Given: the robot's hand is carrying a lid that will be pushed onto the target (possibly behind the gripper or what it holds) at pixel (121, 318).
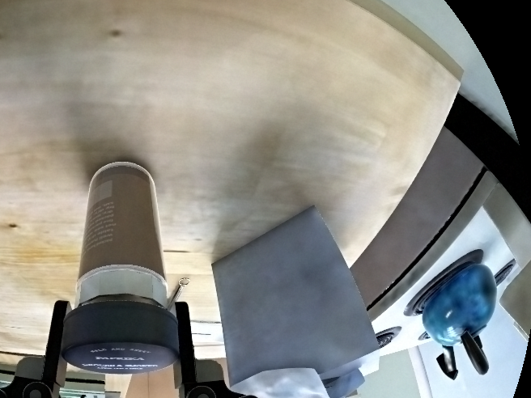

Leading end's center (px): (120, 327)
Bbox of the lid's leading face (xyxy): [63, 300, 178, 345]
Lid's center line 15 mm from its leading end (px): (120, 358)
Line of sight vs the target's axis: 63 degrees
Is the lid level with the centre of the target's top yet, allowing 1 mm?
No
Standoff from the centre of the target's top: 6.8 mm
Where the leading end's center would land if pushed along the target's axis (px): (120, 314)
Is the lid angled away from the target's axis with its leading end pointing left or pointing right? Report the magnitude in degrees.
0 degrees
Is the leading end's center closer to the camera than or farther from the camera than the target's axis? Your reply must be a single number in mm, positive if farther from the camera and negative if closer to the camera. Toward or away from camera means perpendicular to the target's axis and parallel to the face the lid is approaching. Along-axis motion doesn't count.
-4.7
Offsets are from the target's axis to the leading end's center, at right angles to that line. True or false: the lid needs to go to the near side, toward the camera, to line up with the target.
False
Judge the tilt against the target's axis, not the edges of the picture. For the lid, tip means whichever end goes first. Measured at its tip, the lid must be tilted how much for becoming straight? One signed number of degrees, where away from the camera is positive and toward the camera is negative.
+2°
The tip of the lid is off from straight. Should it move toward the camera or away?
away
